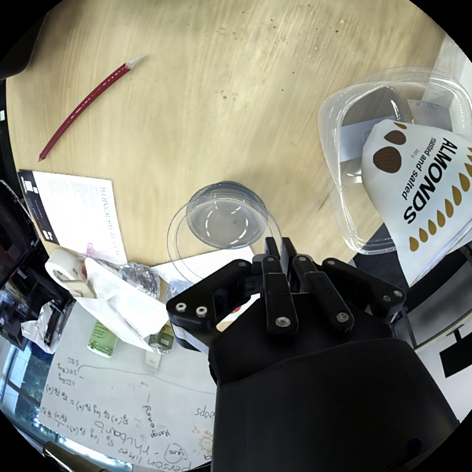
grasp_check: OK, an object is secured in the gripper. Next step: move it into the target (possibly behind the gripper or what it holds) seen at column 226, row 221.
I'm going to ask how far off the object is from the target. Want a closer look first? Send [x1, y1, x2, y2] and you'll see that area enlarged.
[120, 140, 300, 320]
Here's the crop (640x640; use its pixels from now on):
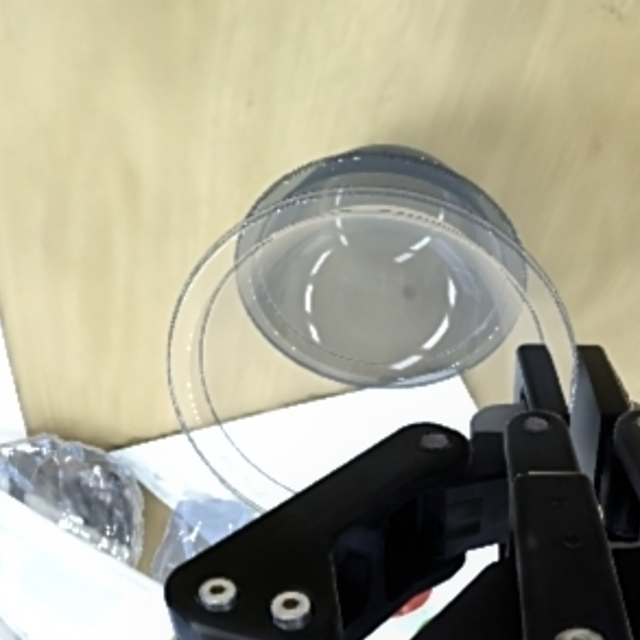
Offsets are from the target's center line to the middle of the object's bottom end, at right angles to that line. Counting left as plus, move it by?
2 mm
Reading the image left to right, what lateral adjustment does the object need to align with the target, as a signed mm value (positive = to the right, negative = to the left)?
-2 mm
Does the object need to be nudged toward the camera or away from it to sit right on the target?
Away from it
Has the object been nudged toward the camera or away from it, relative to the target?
Toward it
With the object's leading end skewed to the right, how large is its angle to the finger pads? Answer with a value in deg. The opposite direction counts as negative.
0
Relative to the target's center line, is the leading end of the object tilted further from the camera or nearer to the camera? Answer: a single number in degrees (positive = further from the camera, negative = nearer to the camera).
15
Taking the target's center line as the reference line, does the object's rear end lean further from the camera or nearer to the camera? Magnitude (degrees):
Nearer, 15 deg
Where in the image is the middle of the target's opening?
[378, 287]
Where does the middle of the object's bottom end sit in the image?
[382, 298]
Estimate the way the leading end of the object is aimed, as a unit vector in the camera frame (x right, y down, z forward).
[0.03, -0.47, 0.88]
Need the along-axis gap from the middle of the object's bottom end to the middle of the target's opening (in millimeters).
19 mm
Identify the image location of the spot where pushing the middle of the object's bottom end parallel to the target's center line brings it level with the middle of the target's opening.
[387, 260]
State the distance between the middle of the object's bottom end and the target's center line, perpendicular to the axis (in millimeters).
12 mm
